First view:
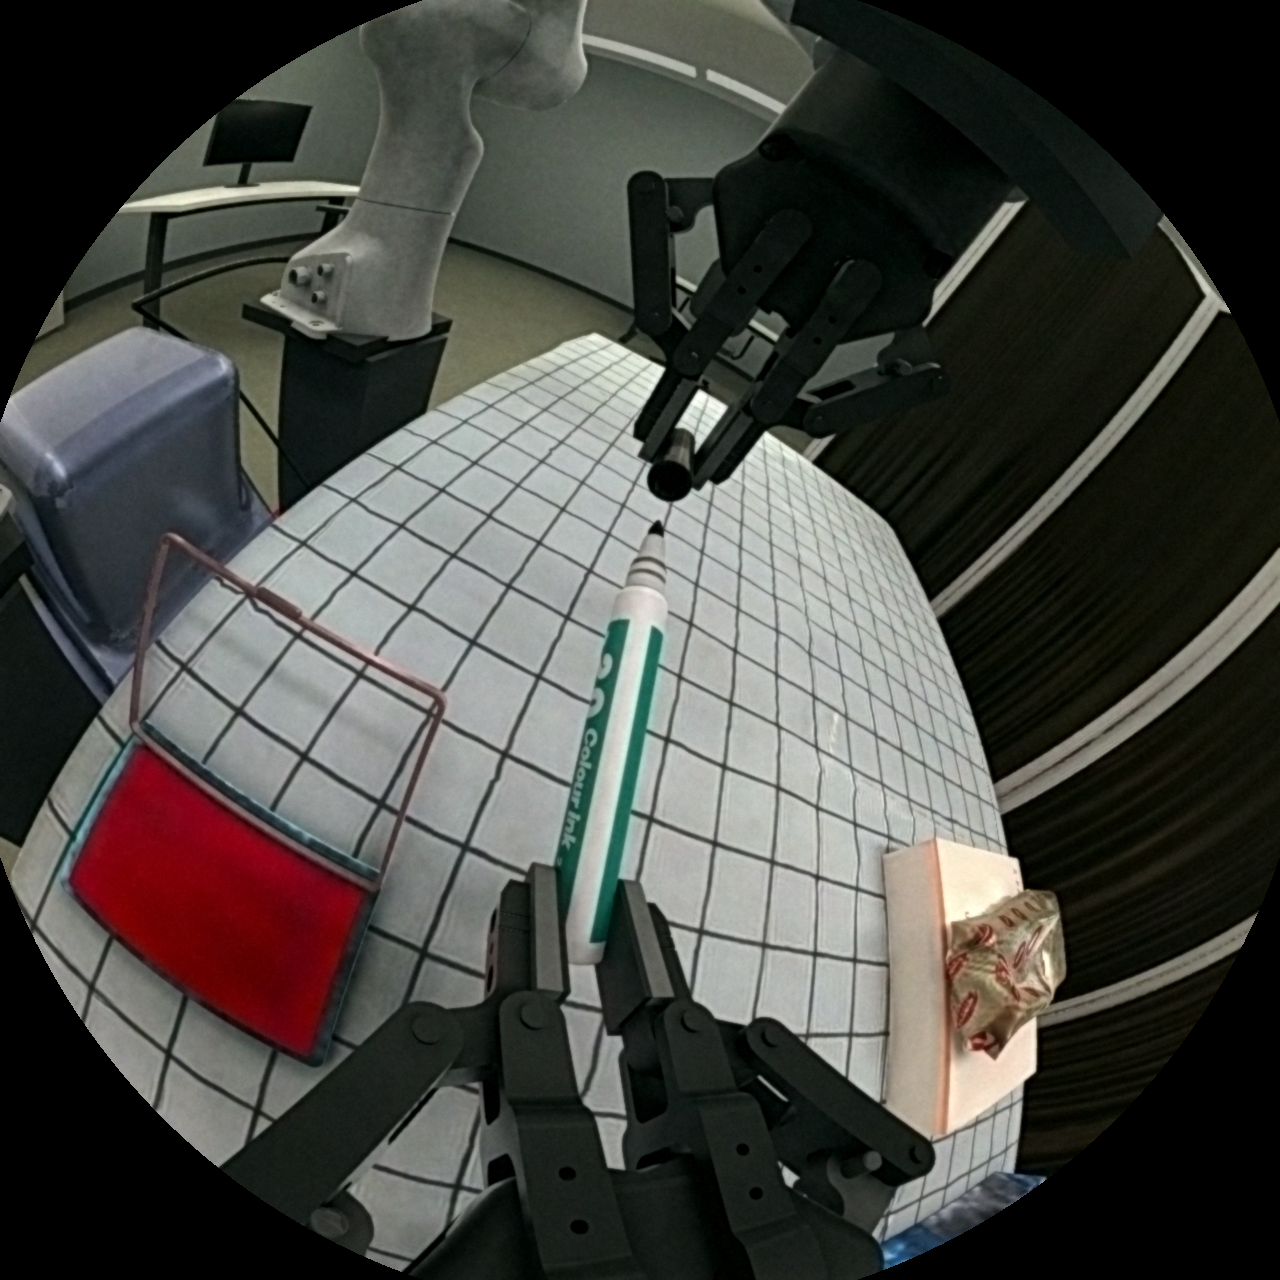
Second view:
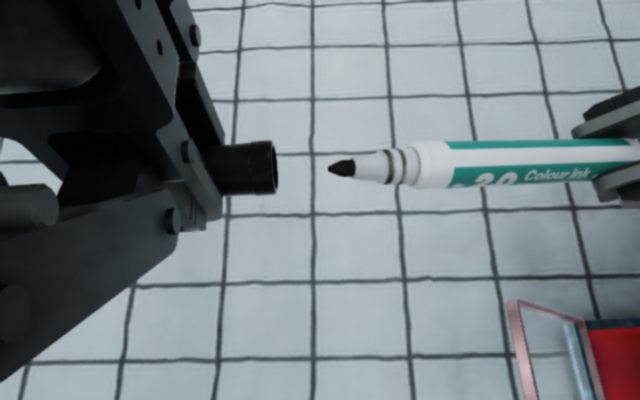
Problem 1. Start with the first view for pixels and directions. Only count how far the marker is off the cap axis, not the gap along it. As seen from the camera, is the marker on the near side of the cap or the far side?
far
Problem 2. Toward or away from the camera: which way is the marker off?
Away from the camera
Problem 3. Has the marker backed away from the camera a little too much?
Yes
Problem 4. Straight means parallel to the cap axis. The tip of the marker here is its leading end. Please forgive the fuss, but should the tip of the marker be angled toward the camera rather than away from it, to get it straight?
No
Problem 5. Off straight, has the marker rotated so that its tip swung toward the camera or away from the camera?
Toward the camera
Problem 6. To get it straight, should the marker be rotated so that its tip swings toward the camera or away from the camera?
Away from the camera
